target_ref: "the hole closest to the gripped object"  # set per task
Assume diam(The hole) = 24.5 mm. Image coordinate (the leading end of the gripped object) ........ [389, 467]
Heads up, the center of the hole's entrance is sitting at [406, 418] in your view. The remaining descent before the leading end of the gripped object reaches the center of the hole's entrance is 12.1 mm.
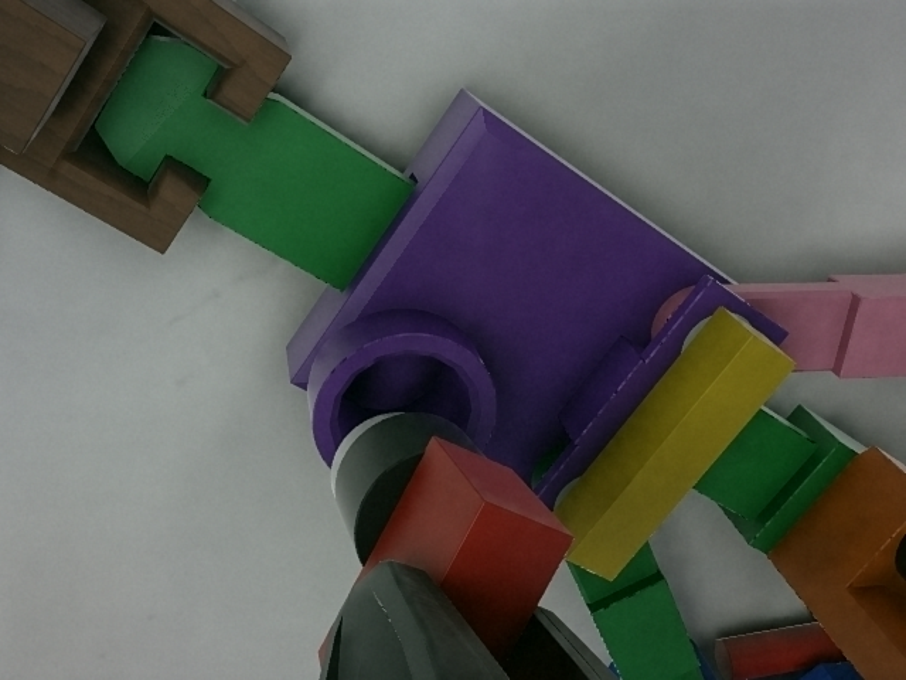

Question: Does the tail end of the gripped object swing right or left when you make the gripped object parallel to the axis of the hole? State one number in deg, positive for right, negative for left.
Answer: -7
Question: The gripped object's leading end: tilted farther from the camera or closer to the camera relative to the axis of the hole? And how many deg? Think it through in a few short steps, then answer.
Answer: If it were straight, the gripped object would be seen about 34° from end-on
It's seen about 26° from end-on
Its tail end leans 34 - 26 = 8° closer to the camera, so its leading end points farther from the camera
Answer: 8° farther
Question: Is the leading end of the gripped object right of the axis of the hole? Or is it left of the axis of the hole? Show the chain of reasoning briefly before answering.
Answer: Leading end at [389, 467], hole at [406, 418]
Gap along the axis ≈ 12.1 mm
Pushed straight in, it lands at [379, 430]
Its miss has a component of 29.0 px left
Scale that way ≈ 5.54 px/mm
Offset = 29.0 / 5.54 = 5.2 mm
Answer: left
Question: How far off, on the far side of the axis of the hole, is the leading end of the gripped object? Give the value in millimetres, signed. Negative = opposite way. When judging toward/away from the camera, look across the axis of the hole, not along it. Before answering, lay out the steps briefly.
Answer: Leading end at [389, 467], hole at [406, 418]
Gap along the axis ≈ 12.1 mm
Pushed straight in, it lands at [379, 430]
Its miss has a component of 3.5 px farther from the camera
Scale that way ≈ 4.69 px/mm
Offset = 3.5 / 4.69 = 0.7 mm
Answer: +0.7
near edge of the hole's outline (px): [388, 356]
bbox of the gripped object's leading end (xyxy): [330, 410, 447, 522]
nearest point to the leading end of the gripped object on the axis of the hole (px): [418, 454]
